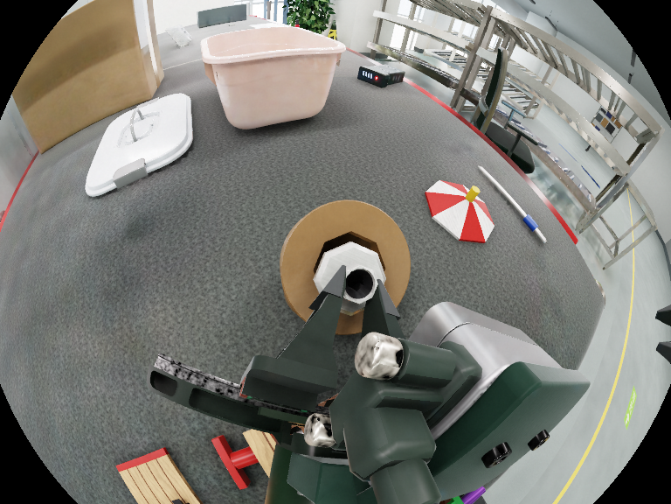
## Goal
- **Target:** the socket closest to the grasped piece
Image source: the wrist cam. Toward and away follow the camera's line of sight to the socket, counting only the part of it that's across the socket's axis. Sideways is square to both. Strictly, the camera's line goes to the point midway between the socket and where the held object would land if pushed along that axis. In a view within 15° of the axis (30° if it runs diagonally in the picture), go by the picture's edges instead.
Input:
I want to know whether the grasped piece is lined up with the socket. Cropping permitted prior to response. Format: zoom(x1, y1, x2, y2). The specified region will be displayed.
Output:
zoom(260, 230, 410, 380)
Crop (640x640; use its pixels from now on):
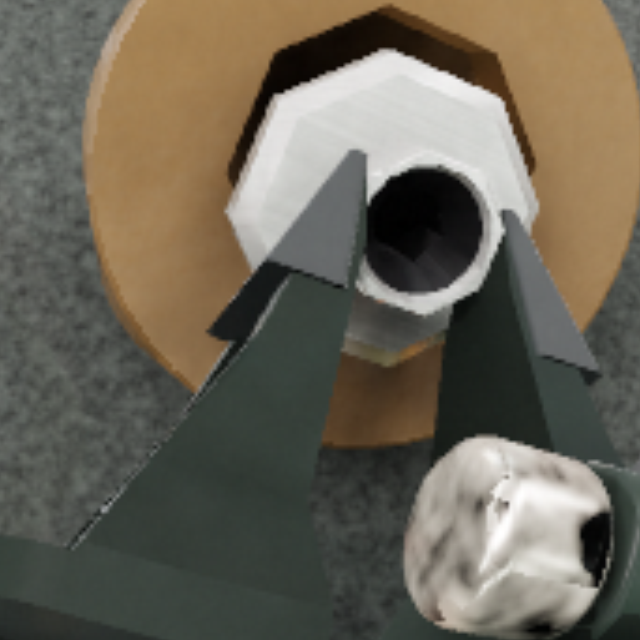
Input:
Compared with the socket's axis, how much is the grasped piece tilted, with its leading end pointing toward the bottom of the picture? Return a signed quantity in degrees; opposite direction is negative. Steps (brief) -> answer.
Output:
Leading end at (380, 206)
20 mm back along its center line: (419, 230)
If it were straight, that would be at (422, 227)
The difference has a component of 4.6 px toward the bottom of the picture
At about 7.08 px/mm, that's 4.6 / 7.08 = 0.6 mm
Its rear end leans asin(0.6 / 20) = 2° that way, so its leading end points toward the top of the picture
Final answer: -2
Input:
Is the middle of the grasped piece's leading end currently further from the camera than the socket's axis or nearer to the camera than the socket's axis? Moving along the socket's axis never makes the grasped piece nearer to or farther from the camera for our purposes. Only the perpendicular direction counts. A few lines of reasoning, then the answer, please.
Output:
Leading end at (380, 206), socket at (388, 168)
Gap along the axis ≈ 8.1 mm
Pushed straight in, it lands at (366, 199)
Its miss has a component of 7.9 px nearer to the camera
Scale that way ≈ 5.69 px/mm
Offset = 7.9 / 5.69 = 1.4 mm
Final answer: nearer
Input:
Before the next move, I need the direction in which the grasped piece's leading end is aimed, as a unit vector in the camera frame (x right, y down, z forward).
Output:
[-0.22, -0.07, 0.97]
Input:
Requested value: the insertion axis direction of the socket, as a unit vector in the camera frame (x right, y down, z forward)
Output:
[-0.24, -0.04, 0.97]
